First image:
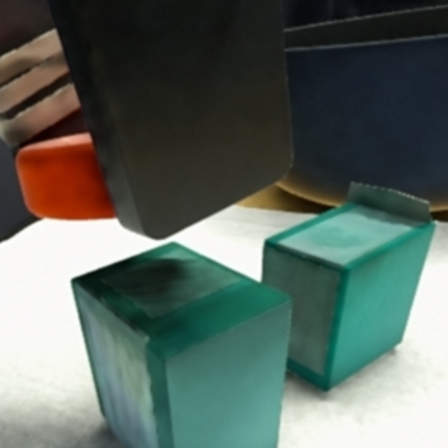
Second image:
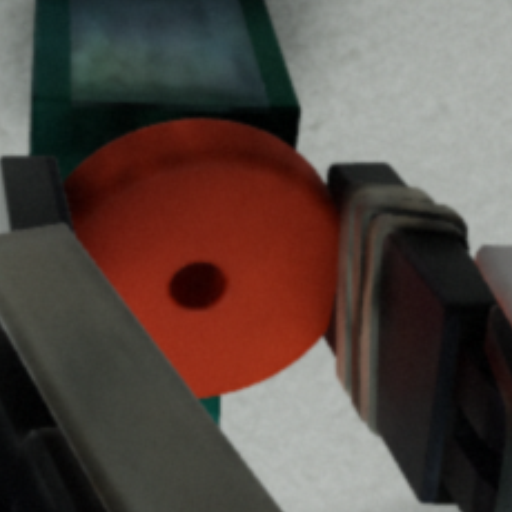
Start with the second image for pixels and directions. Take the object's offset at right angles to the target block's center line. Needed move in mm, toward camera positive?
-2 mm
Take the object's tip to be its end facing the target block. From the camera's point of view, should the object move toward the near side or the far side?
Toward the far side.
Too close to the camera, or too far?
Too close.
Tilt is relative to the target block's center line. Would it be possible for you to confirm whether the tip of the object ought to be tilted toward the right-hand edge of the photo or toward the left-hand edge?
It ought to be tilted toward the right-hand edge.
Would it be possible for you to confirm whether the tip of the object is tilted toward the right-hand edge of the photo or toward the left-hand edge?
It is tilted toward the left-hand edge.
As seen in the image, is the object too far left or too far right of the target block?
Too far right
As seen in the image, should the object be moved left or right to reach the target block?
Left
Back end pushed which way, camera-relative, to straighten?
Toward the camera.
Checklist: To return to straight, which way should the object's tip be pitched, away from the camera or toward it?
The tip should be pitched 4° away from the camera.
